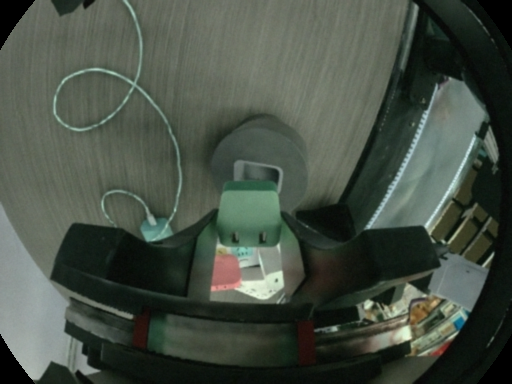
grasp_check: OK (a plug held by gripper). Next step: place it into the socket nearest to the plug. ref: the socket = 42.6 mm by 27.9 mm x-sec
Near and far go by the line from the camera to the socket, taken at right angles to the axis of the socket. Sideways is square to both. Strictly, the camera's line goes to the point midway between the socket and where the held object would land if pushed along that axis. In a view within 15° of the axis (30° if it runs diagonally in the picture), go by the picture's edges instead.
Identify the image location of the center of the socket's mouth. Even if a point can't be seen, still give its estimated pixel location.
(257, 177)
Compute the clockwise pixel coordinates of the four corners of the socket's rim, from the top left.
(237, 161), (280, 169), (276, 194), (236, 186)
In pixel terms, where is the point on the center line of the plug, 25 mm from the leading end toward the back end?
(250, 200)
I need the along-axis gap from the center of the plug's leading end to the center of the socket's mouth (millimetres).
23.4
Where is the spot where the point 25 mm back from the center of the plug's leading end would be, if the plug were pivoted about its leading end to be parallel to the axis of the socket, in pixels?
(241, 196)
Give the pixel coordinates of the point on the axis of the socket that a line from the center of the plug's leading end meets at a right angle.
(250, 189)
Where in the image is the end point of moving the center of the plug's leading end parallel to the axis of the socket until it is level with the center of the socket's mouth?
(257, 169)
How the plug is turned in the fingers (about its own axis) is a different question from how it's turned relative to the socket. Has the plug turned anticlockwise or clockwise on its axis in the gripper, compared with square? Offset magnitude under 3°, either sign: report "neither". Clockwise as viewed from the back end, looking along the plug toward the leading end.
neither
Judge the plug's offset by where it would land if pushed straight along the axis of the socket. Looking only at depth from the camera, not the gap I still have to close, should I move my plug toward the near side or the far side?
Toward the far side.
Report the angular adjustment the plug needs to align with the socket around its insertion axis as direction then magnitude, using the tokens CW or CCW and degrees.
CW 3
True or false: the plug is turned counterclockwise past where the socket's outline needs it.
True
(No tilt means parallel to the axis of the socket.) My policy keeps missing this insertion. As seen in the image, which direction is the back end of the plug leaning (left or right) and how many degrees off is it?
Right, 17 degrees
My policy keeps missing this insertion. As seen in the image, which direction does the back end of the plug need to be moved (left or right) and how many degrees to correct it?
Left, 17 degrees
